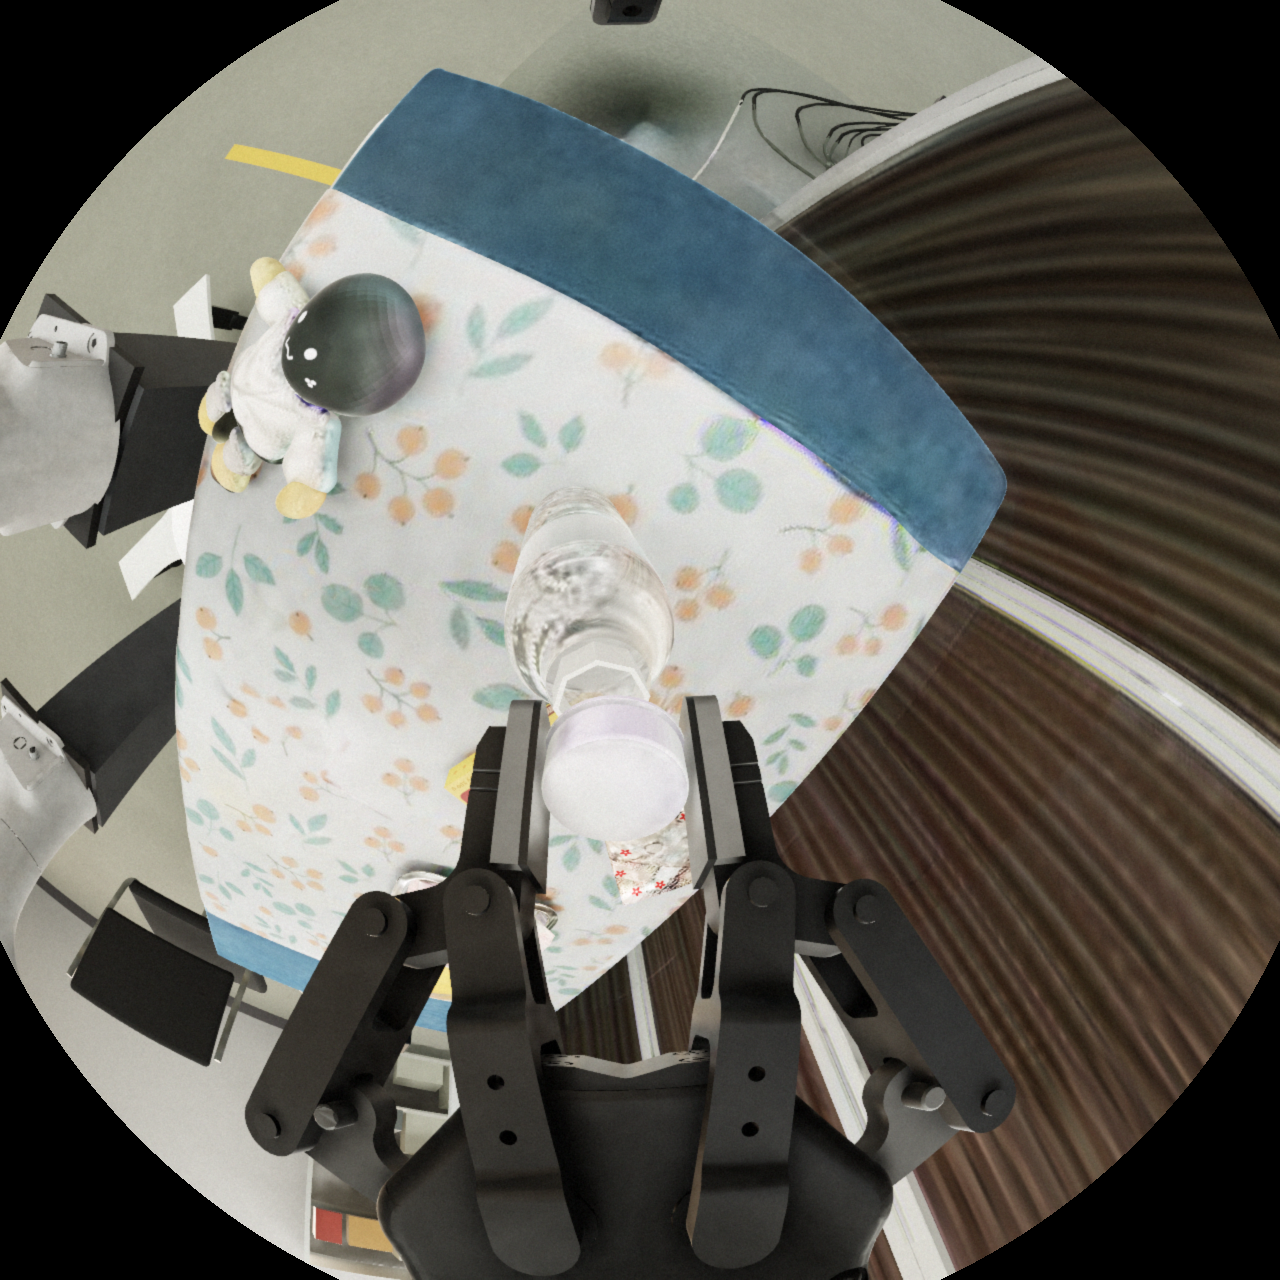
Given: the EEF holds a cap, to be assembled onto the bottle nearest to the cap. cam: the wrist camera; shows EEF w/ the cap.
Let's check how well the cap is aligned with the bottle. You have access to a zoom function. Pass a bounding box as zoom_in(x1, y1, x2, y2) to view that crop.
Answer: zoom_in(530, 590, 770, 830)
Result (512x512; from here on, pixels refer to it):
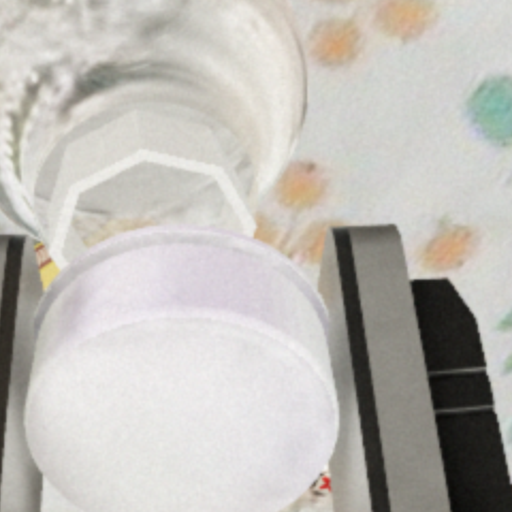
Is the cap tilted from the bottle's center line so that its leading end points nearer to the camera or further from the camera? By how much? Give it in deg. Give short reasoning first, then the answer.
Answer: If it were straight, the cap would be seen about 40° from end-on
It's seen about 39° from end-on
Its rear end leans 40 - 39 = 1° nearer to the camera, so its leading end points further from the camera
Answer: Further, 1 degree
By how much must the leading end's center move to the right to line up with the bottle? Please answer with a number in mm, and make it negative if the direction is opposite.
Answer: -1.0
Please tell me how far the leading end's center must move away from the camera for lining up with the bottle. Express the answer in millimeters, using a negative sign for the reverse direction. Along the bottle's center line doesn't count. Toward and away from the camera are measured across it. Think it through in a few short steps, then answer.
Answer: Leading end at (181, 349), bottle at (153, 241)
Gap along the axis ≈ 23.1 mm
Pushed straight on, it lands at (159, 230)
Its miss has a component of 9.4 px nearer to the camera
Scale that way ≈ 6.78 px/mm
Offset = 9.4 / 6.78 = 1.4 mm
Answer: 1.4
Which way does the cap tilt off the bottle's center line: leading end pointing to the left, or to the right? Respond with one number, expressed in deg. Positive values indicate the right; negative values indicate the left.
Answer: 6
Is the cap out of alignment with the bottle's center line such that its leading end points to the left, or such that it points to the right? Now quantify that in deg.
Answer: Right, 6 degrees
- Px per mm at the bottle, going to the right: 8.1
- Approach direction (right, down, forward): [-0.16, -0.44, 0.89]
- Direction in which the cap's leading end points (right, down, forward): [-0.05, -0.44, 0.90]
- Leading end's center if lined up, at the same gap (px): (173, 360)
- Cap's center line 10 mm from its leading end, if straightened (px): (193, 413)
